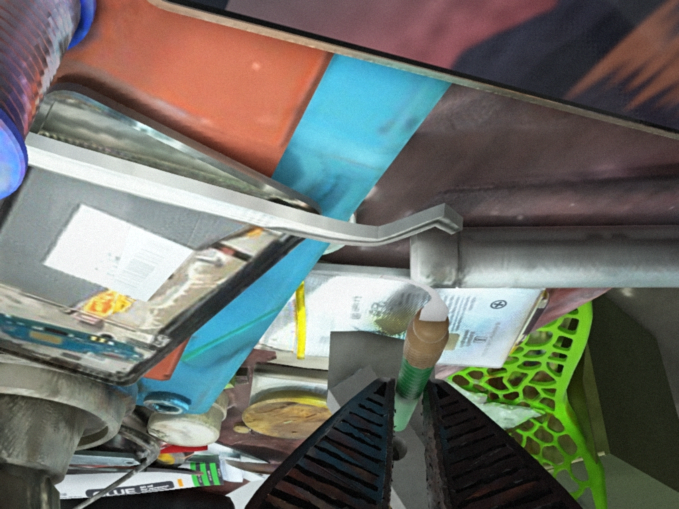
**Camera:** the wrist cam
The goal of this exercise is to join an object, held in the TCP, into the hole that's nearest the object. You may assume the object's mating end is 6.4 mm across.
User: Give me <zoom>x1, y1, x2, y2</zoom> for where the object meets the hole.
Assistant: <zoom>320, 380, 440, 500</zoom>
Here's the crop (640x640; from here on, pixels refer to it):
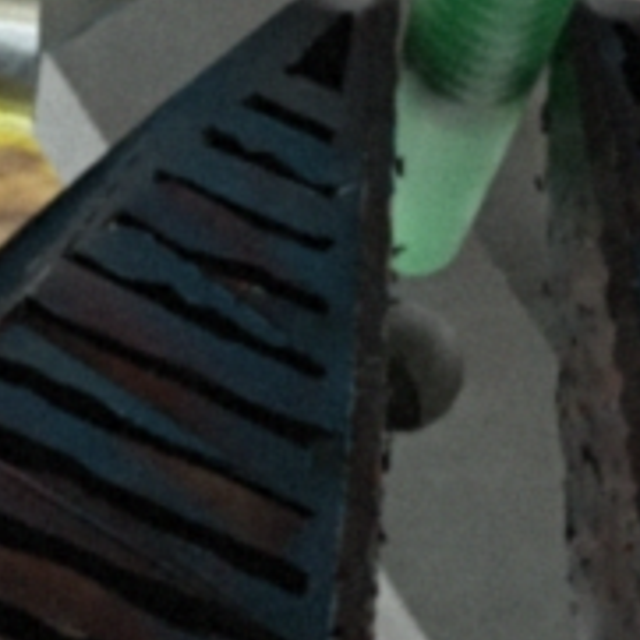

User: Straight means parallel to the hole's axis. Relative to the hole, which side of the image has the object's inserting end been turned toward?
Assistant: Right

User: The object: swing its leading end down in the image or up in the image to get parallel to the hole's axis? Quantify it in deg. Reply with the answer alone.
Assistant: 3.0° down

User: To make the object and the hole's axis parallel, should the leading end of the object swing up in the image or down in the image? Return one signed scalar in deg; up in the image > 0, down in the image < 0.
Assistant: -3.0

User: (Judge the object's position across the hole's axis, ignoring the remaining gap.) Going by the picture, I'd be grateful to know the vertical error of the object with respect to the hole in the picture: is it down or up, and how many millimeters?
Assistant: Up, 8.0 mm

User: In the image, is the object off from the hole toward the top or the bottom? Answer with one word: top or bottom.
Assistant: top
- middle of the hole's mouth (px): [400, 365]
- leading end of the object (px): [414, 224]
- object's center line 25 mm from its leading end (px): [431, 172]
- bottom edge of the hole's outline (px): [403, 431]
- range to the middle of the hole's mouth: 23.5 cm
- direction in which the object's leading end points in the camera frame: [0.04, 0.35, 0.93]

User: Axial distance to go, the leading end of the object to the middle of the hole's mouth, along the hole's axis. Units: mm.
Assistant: Unclear from nearly end-on: roughly 0 to 11 mm. A look from the side would settle it.
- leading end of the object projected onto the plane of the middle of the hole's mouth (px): [405, 237]
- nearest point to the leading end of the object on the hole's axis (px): [410, 354]
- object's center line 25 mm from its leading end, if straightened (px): [468, 149]
